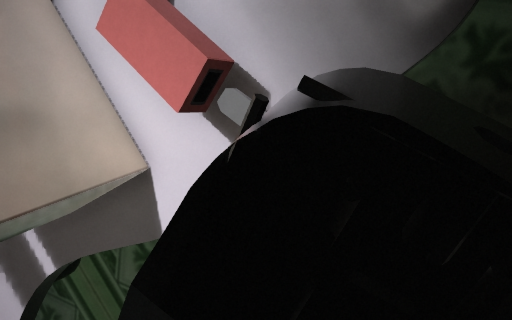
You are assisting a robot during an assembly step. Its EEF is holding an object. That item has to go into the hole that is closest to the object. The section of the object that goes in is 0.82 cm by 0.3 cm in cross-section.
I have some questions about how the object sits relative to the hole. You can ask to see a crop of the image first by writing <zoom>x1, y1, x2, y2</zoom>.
<zoom>160, 50, 260, 150</zoom>
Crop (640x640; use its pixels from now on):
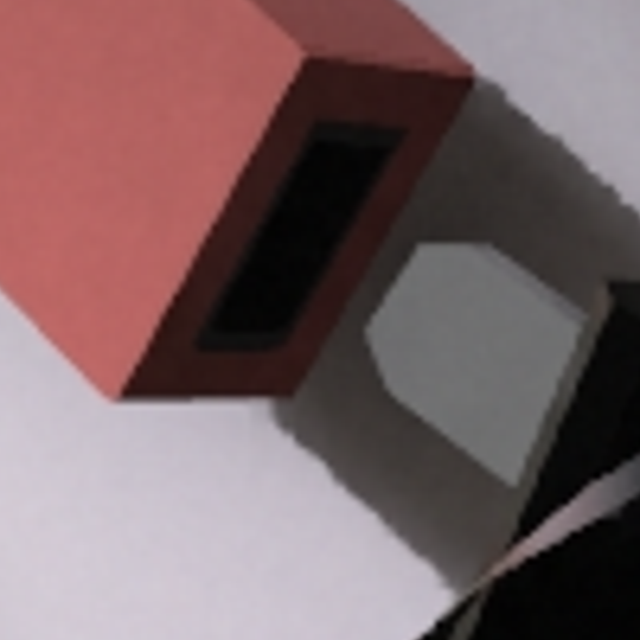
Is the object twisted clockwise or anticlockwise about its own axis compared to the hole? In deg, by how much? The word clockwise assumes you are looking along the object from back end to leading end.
clockwise, 4 degrees
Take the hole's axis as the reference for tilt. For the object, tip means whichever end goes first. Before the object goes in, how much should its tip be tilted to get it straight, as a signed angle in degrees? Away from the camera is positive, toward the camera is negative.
+4°
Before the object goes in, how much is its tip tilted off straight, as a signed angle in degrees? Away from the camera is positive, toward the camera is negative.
-4°
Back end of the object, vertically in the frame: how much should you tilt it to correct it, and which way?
6°, down
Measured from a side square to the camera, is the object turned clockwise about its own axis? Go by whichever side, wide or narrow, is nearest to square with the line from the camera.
no
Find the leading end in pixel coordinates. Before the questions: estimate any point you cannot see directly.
(399, 288)
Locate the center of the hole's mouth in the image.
(298, 239)
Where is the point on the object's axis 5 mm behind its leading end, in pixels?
(477, 347)
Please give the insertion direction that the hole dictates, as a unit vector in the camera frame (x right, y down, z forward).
[-0.66, -0.65, 0.37]
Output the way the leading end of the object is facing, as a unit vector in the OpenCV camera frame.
[-0.75, -0.59, 0.31]
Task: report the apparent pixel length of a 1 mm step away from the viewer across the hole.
11.4
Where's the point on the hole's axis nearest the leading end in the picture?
(377, 315)
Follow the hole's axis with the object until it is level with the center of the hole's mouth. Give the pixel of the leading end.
(320, 212)
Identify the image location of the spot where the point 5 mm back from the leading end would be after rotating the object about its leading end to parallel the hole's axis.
(467, 353)
